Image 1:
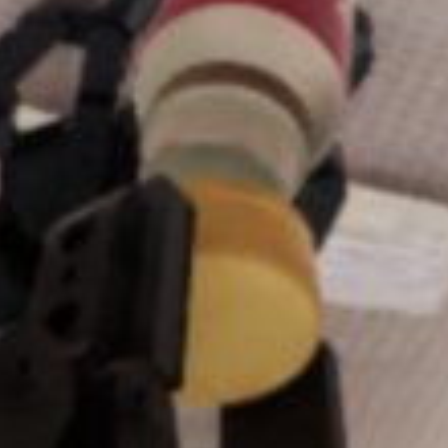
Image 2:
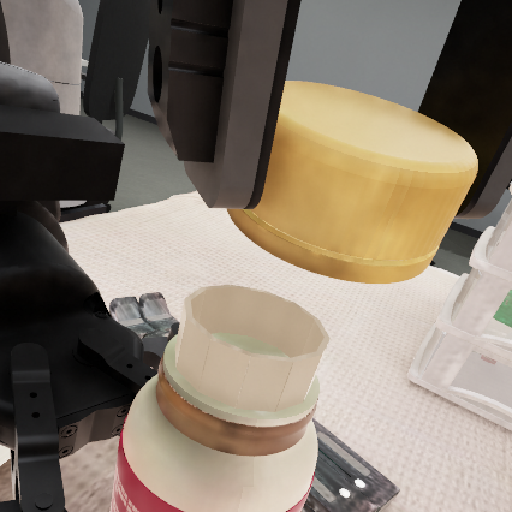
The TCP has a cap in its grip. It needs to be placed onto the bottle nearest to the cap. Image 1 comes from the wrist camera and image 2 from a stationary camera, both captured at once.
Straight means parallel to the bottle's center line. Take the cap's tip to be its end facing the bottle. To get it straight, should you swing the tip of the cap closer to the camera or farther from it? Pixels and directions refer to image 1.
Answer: closer
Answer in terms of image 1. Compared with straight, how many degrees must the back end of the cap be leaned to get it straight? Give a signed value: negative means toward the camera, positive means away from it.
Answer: +2°
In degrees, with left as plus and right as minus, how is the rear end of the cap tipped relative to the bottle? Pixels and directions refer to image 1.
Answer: -11°
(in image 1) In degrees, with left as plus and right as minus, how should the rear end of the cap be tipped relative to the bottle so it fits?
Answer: +11°
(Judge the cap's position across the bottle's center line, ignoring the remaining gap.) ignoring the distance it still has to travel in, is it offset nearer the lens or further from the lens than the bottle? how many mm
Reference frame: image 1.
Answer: nearer the lens, 8 mm
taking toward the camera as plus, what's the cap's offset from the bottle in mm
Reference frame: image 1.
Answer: +8 mm
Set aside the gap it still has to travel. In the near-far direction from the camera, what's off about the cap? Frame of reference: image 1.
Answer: It's too near the camera.
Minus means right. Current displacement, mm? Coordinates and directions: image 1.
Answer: -2 mm
